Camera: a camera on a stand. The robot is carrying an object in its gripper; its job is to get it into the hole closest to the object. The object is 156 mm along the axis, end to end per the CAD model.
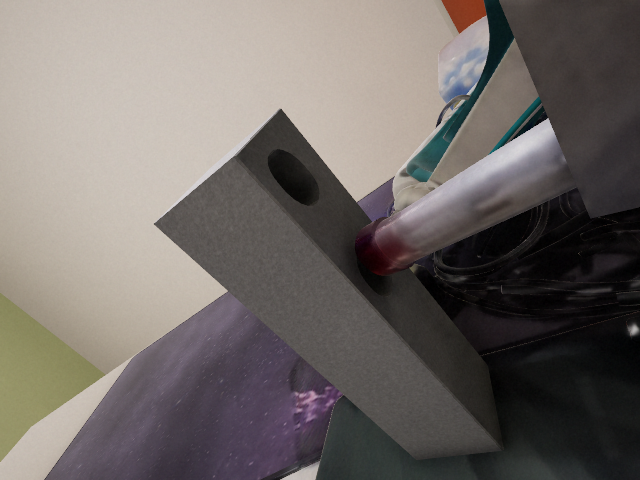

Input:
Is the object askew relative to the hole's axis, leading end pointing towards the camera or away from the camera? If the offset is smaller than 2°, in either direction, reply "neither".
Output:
away

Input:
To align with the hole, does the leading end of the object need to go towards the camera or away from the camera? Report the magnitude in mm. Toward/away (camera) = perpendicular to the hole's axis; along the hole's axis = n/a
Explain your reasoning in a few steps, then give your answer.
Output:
Leading end at (377, 251), hole at (375, 270)
Gap along the axis ≈ 4.3 mm
Pushed straight in, it lands at (364, 257)
Its miss has a component of 4.5 px towards the camera
Scale that way ≈ 1.54 px/mm
Offset = 4.5 / 1.54 = 2.9 mm
So: 2.9 mm away

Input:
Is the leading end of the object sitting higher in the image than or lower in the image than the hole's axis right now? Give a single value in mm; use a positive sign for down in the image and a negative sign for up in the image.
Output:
-4.5
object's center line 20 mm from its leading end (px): (438, 219)
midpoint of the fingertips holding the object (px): (627, 158)
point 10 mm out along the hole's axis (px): (407, 256)
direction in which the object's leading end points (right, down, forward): [-0.57, 0.38, 0.72]
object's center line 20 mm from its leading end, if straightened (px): (447, 217)
